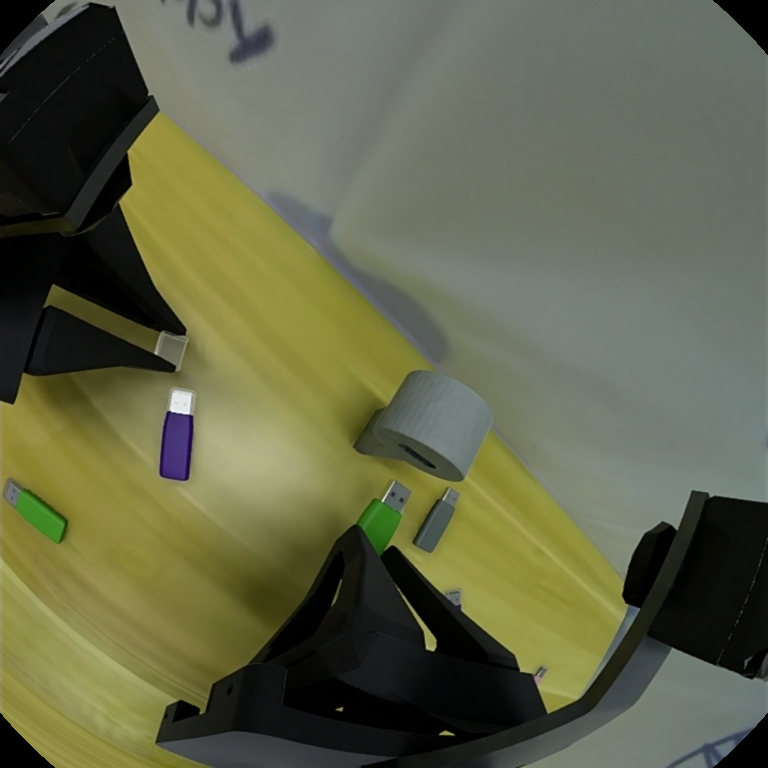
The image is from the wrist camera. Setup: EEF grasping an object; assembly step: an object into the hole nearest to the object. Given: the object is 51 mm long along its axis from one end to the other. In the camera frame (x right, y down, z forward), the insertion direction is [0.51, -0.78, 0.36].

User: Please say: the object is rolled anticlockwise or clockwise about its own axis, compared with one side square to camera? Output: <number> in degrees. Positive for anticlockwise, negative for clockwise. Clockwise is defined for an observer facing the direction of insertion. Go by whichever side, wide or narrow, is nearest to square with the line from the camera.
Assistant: -35

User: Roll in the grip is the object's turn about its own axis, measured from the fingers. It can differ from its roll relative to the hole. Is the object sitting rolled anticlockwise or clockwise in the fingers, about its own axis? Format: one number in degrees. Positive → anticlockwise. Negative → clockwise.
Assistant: -9

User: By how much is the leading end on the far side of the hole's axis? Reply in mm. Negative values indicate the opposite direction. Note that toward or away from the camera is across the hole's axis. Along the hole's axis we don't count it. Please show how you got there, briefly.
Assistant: Leading end at (401, 485), hole at (417, 456)
Gap along the axis ≈ 14.3 mm
Pushed straight in, it lands at (416, 458)
Its miss has a component of 2.3 px further from the camera
Scale that way ≈ 0.5 px/mm
Offset = 2.3 / 0.5 = 4.6 mm
Answer: 4.6

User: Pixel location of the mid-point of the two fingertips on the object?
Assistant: (366, 544)

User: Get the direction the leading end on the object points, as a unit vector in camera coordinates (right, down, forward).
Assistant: [0.51, -0.78, 0.37]

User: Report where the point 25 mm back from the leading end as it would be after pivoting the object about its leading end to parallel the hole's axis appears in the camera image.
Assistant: (373, 531)

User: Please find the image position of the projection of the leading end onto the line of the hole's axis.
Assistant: (401, 483)
